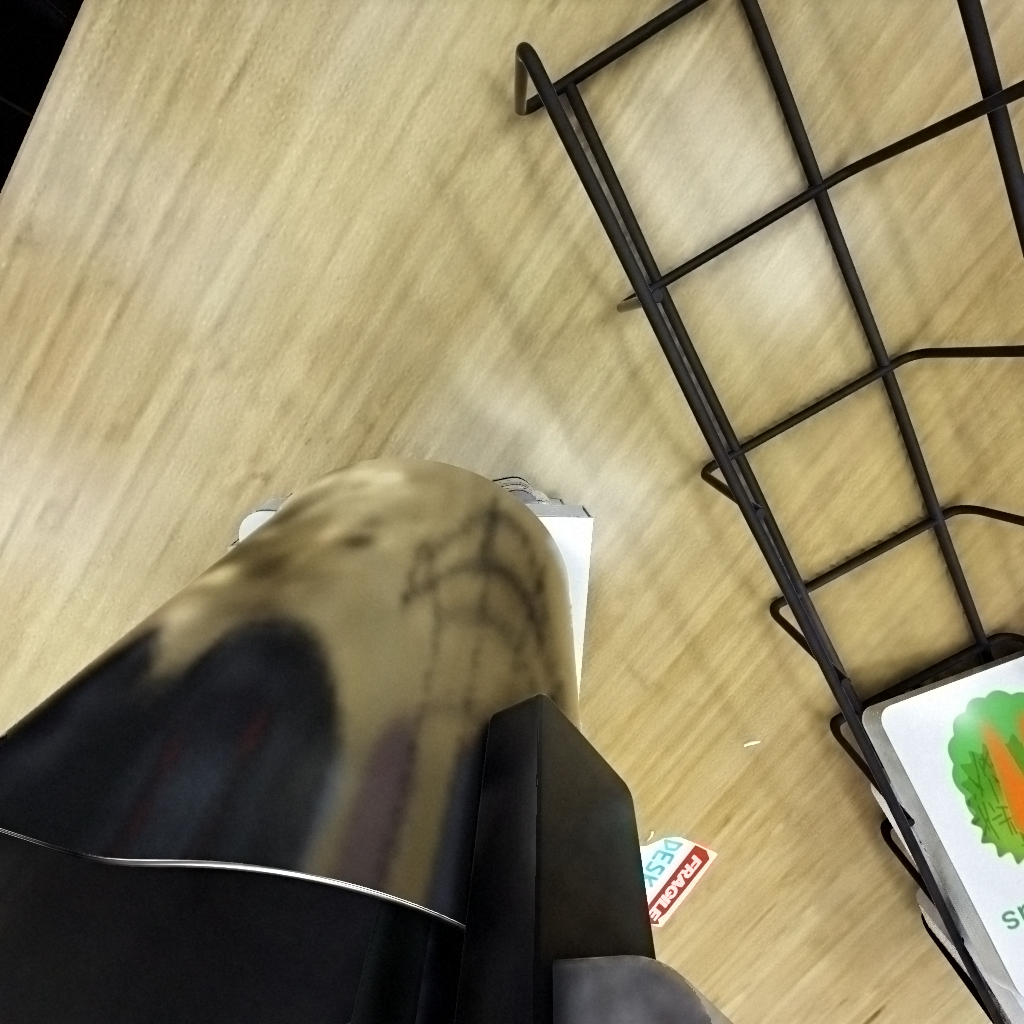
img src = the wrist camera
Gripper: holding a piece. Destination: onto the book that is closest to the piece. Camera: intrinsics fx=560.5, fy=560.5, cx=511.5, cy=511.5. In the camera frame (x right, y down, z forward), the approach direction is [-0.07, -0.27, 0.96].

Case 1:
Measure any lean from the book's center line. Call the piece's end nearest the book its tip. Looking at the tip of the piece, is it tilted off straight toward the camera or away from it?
Toward
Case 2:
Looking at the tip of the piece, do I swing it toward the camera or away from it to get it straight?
Away
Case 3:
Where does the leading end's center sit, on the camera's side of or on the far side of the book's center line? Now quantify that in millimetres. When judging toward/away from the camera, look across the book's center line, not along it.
30.0 mm to the camera's side
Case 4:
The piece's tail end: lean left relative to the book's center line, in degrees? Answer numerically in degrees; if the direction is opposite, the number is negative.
4
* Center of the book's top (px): (421, 688)
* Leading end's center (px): (413, 604)
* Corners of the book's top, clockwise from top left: (235, 509), (595, 515), (570, 831), (267, 840)
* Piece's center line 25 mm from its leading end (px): (388, 675)
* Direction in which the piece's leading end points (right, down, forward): [0.04, -0.42, 0.91]
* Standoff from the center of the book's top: 11.4 mm
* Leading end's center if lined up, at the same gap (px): (417, 714)
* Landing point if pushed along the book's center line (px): (417, 585)
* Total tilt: 11°
